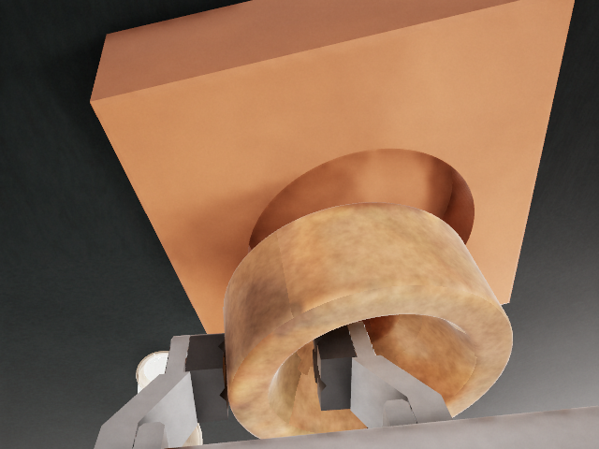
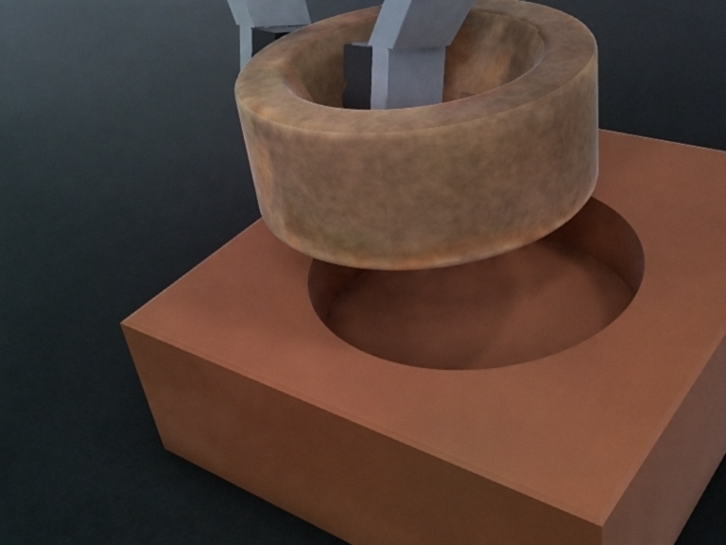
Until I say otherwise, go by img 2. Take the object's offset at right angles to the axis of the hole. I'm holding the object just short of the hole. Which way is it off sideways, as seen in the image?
Left.
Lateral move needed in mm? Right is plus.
9 mm
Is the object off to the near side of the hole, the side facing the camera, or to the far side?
far
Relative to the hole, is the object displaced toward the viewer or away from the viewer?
Away from the viewer
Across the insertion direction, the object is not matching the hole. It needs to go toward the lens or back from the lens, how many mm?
Toward the lens, 6 mm.
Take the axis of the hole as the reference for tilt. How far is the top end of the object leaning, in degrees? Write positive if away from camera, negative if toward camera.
+2°
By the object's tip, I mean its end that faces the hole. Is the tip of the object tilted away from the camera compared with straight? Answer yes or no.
no
